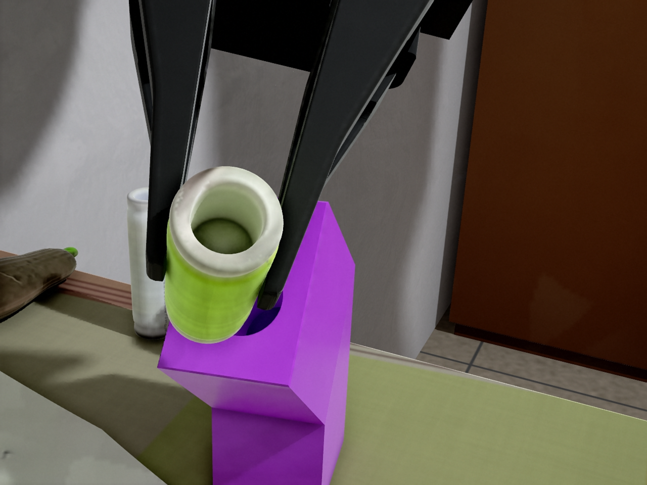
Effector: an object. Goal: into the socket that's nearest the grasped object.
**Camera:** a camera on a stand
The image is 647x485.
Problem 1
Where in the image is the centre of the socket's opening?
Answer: (244, 298)
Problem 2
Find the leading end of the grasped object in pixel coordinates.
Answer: (207, 304)
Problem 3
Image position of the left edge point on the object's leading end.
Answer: (166, 303)
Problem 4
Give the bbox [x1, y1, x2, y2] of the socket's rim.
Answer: [207, 261, 282, 335]
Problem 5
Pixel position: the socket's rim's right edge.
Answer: (283, 295)
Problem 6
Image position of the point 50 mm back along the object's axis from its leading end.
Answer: (221, 242)
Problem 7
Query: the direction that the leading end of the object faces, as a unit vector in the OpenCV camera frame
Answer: [-0.18, 0.31, 0.93]
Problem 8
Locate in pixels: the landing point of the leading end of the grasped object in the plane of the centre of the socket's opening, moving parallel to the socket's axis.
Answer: (235, 334)
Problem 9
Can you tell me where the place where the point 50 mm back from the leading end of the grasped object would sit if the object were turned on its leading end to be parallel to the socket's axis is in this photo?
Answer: (127, 220)
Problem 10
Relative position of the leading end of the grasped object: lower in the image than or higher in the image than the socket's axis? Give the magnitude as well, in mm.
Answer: lower, 10.4 mm
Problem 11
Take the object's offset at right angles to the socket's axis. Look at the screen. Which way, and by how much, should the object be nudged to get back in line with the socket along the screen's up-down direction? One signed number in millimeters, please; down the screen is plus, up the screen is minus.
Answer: -10.4 mm
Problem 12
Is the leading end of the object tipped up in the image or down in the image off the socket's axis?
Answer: up
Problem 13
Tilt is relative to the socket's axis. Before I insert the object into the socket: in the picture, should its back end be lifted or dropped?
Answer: Lifted
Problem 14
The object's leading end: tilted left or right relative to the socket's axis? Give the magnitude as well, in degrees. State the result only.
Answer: left, 22 degrees
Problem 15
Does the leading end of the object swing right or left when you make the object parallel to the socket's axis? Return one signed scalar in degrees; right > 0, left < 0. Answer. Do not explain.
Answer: 22
